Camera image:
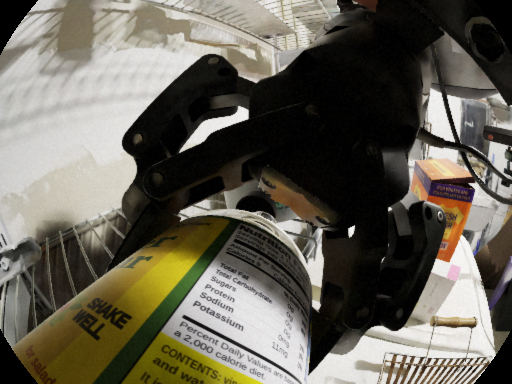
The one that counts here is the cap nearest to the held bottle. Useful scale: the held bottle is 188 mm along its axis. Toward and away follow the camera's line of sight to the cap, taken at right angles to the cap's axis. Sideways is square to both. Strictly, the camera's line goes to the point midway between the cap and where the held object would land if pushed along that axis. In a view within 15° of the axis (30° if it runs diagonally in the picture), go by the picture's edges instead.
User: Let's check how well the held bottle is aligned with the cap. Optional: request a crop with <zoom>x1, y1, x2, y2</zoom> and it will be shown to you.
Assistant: <zoom>150, 160, 360, 370</zoom>
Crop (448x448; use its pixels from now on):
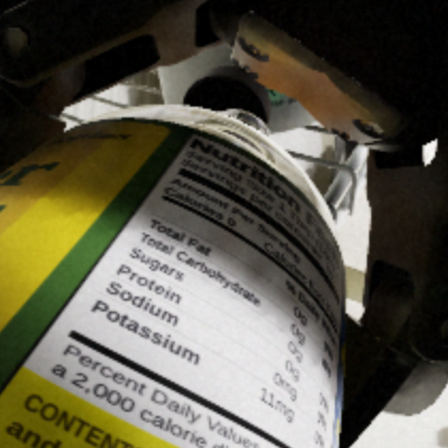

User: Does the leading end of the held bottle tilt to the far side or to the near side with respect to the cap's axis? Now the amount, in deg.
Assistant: Far side, 7.4°

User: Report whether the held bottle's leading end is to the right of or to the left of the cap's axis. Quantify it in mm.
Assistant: Right, 8 mm

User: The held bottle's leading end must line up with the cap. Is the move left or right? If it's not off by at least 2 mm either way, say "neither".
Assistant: Left

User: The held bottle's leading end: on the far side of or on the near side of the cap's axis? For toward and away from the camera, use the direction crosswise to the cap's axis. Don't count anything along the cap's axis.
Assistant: Far side

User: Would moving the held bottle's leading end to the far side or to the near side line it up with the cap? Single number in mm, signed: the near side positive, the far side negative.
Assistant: 3

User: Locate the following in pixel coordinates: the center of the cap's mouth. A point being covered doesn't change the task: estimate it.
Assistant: (222, 116)

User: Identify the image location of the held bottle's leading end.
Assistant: (236, 143)

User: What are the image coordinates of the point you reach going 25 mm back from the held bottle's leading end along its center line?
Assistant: (217, 179)

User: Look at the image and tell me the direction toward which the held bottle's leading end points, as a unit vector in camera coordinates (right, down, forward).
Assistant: [0.24, -0.25, 0.94]

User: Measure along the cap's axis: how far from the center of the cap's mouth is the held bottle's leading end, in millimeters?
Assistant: 5 mm

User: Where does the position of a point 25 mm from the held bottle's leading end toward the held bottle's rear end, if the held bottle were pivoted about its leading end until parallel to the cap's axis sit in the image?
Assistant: (213, 187)

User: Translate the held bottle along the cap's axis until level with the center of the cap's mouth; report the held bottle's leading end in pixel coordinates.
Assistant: (240, 136)

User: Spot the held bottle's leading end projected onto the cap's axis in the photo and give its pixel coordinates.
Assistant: (218, 123)

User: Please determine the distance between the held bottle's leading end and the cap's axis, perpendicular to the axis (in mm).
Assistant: 9 mm
